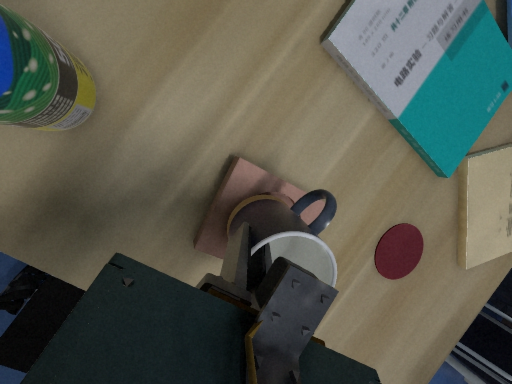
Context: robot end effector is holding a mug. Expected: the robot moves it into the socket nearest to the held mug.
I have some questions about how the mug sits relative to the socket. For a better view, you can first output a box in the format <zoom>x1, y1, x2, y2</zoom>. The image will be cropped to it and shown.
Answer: <zoom>160, 140, 340, 320</zoom>
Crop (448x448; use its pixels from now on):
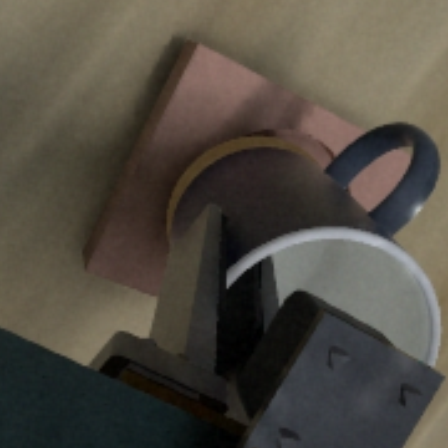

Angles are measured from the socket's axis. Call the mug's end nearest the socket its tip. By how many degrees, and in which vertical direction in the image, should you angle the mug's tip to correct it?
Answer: 4° down

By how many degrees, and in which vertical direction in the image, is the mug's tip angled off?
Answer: 4° up

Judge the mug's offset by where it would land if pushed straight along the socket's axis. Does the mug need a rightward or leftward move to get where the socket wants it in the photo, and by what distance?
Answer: Rightward, 12.2 mm

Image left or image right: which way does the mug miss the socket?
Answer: Image left

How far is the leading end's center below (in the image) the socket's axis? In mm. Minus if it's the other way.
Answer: 0.1

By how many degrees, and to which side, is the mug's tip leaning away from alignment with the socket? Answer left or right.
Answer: 6 degrees, right

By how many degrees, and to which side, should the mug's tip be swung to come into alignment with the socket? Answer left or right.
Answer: 6 degrees, left
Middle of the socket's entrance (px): [273, 211]
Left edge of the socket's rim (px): [190, 219]
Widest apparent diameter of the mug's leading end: 172 px
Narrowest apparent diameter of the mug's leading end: 156 px
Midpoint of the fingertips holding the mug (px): [218, 245]
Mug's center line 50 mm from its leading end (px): [278, 270]
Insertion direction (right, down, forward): [-0.28, -0.18, 0.94]
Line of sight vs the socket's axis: 27 deg
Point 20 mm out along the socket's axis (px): [288, 225]
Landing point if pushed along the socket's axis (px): [248, 214]
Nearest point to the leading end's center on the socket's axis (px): [278, 215]
